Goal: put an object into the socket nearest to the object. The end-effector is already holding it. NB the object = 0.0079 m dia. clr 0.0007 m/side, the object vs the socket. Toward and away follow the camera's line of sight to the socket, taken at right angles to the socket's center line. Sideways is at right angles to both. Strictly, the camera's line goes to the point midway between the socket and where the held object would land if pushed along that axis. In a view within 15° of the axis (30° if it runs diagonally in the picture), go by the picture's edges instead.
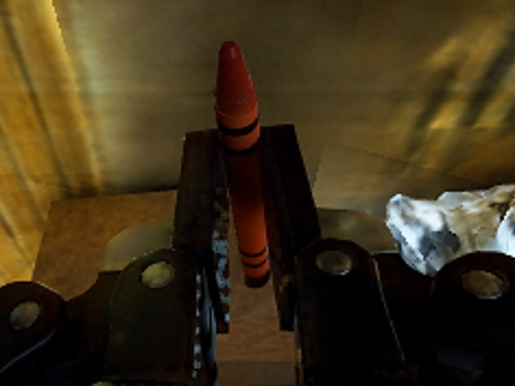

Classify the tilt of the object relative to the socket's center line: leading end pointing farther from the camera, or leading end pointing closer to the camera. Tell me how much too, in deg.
5° farther
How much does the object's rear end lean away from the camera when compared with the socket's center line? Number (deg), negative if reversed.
-5
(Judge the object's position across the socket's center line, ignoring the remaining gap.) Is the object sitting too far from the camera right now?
No
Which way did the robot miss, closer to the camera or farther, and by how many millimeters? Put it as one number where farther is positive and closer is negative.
-5.3 mm
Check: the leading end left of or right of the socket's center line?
Right
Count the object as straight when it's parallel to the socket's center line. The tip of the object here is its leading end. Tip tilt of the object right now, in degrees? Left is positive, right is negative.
+9°
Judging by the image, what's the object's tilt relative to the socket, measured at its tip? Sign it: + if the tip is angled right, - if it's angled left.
-9°
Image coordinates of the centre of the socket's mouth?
[255, 275]
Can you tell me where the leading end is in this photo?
[255, 267]
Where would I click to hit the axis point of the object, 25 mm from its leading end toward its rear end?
[250, 225]
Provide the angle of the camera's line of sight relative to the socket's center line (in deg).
27
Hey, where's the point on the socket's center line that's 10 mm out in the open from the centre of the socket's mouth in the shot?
[248, 261]
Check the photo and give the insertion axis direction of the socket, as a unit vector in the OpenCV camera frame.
[0.28, 0.49, 0.83]
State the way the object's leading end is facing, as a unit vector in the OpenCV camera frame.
[0.10, 0.50, 0.86]
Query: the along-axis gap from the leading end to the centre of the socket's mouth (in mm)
14.9
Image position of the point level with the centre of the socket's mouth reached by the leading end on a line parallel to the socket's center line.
[266, 286]
